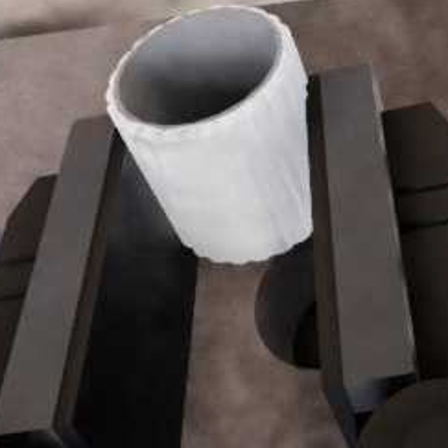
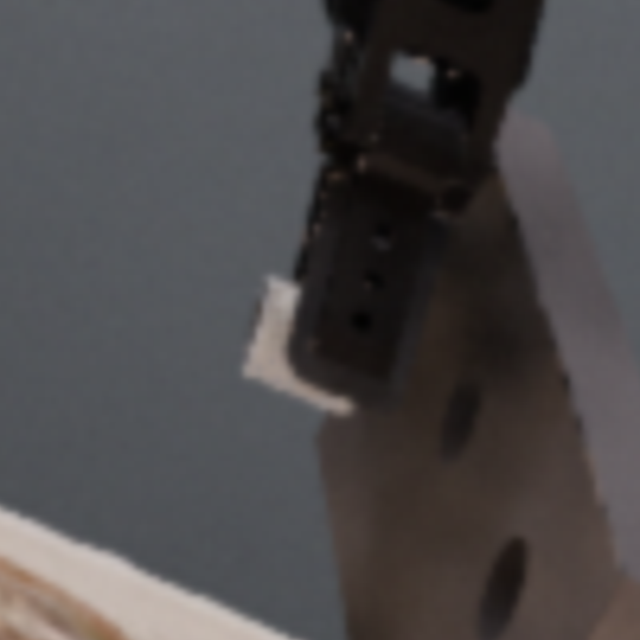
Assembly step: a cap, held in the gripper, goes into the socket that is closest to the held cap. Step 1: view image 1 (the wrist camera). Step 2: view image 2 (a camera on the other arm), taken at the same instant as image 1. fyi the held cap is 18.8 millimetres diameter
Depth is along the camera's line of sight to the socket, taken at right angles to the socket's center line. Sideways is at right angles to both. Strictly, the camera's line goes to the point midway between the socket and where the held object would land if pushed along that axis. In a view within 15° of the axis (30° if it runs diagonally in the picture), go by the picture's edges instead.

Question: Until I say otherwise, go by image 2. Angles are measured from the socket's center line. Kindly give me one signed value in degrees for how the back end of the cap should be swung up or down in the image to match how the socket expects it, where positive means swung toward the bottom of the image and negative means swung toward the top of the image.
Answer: -2°
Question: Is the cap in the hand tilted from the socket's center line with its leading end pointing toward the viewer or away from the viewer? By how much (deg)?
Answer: 8 deg toward
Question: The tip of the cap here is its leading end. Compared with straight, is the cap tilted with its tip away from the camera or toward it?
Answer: It's tilted with its tip toward the camera.
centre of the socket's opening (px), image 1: (328, 291)
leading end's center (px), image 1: (259, 200)
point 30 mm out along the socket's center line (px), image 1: (220, 146)
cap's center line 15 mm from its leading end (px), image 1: (215, 104)
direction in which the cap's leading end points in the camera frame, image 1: [0.26, 0.73, 0.64]
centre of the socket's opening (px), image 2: (460, 415)
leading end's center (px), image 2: (362, 369)
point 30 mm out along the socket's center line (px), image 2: (311, 343)
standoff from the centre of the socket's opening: 20 mm
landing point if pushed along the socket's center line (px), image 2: (460, 417)
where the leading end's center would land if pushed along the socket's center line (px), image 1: (326, 290)
